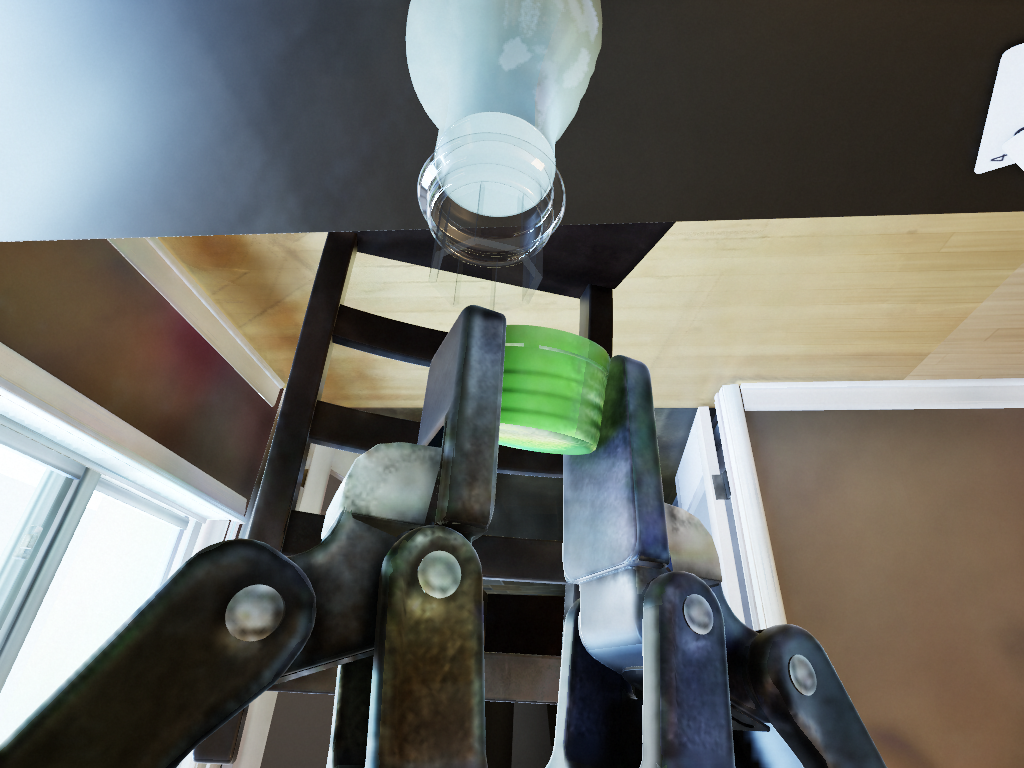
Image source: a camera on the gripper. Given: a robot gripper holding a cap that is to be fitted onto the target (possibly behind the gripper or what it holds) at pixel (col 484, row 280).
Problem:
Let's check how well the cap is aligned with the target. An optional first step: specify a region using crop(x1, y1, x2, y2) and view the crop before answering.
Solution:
crop(370, 130, 700, 460)
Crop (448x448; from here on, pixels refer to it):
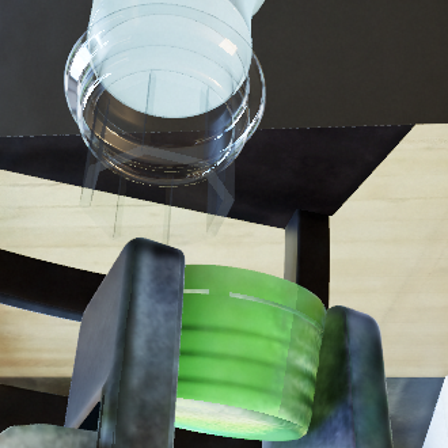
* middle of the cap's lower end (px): [232, 298]
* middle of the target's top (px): [155, 203]
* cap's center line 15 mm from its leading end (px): [215, 404]
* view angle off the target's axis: 48.7°
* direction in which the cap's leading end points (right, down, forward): [0.17, -0.96, 0.24]
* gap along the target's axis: 7.8 mm
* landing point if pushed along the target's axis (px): [233, 253]

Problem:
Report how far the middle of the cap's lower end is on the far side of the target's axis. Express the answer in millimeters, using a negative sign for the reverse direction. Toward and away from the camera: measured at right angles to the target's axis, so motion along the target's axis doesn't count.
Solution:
+9.9

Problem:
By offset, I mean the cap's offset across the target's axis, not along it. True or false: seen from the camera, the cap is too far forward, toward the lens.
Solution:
False

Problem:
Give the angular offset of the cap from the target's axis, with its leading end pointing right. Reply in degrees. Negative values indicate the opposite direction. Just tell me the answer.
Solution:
+7.0

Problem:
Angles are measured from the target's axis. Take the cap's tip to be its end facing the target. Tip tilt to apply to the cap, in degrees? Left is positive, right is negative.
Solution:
+7.0°

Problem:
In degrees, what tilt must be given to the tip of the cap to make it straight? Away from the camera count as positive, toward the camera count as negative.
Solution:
+16.7°
